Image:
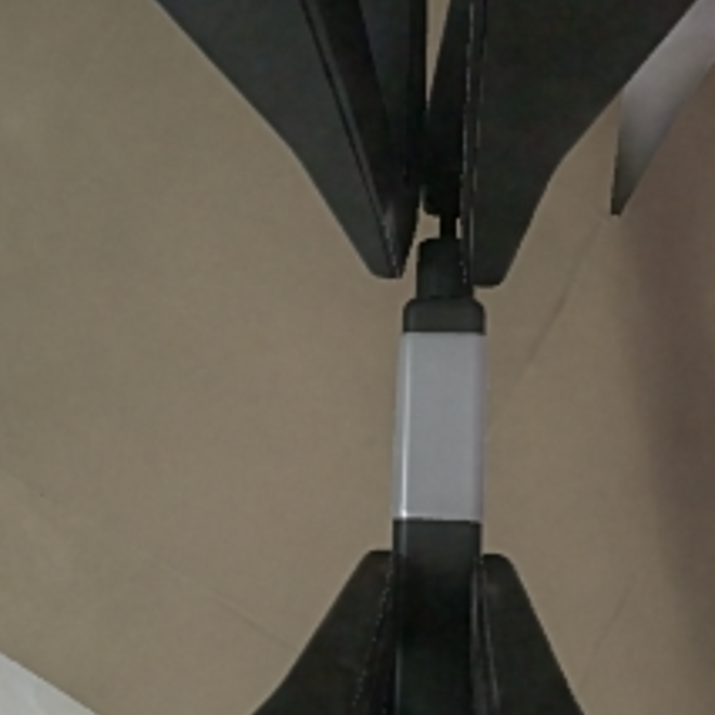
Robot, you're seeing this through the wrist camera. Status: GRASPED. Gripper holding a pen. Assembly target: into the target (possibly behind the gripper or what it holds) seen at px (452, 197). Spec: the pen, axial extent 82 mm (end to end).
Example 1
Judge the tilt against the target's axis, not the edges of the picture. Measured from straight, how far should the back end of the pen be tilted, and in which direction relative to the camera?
4°, toward the camera
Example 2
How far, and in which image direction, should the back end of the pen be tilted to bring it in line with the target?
8° to the left
